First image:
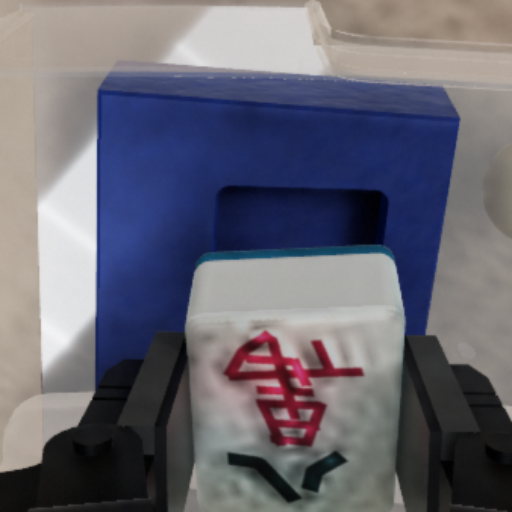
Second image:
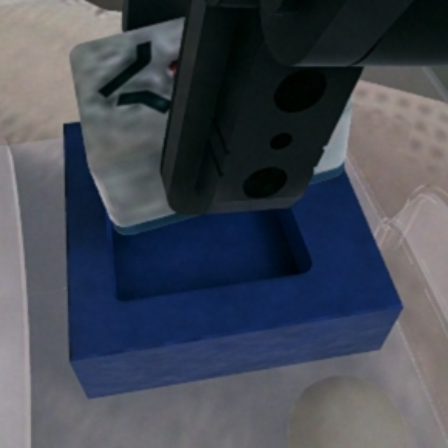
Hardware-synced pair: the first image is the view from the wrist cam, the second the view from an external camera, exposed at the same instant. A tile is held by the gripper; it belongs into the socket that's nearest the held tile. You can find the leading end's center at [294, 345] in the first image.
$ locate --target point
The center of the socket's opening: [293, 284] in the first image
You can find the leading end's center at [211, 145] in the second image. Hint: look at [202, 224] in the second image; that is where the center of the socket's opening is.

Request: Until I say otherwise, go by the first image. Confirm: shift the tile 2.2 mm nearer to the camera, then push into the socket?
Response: Not yet. That move goes the wrong way. Swing the tile's back end 5.8 deg nearer to the camera, pivoting on its leading end. Roll it 5.3 deg clockwise, as seen from its back end. Move the tile 2.2 mm further from the camera. Then push it straight in.
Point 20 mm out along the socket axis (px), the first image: [294, 337]
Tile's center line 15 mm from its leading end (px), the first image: [294, 404]
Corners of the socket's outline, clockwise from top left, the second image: [102, 182], [277, 159], [314, 271], [112, 303]
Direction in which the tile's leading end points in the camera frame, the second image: [0.11, 0.58, 0.81]
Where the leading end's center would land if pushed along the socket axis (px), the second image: [211, 222]
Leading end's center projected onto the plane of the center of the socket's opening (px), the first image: [294, 274]
